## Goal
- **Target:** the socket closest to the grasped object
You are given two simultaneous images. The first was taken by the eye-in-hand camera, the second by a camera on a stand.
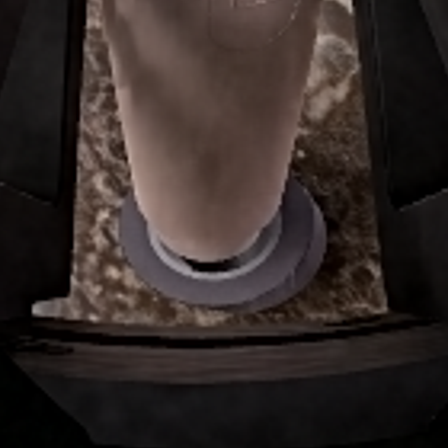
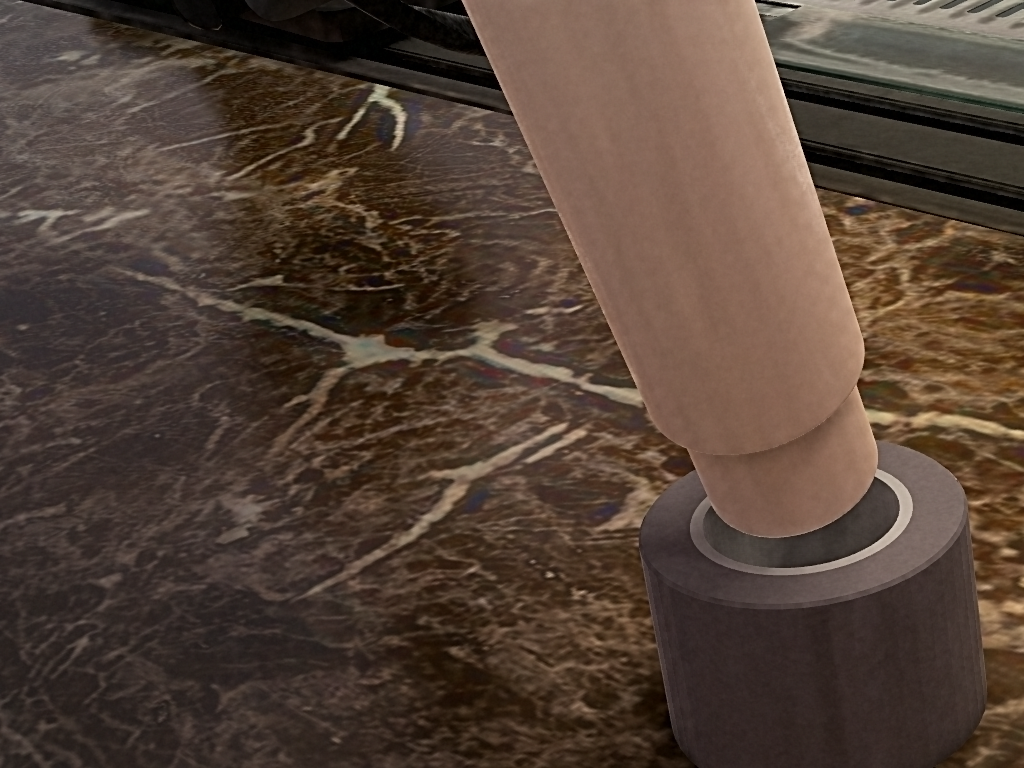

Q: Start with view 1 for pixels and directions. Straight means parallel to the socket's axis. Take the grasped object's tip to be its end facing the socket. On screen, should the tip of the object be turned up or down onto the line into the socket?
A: up
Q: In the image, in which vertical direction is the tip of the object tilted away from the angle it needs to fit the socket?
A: Down
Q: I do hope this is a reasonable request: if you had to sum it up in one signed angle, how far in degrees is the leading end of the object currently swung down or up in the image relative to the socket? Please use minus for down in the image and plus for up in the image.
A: -12°
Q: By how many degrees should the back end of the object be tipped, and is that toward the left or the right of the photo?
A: 12°, toward the left.
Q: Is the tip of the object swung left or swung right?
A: It's swung left.
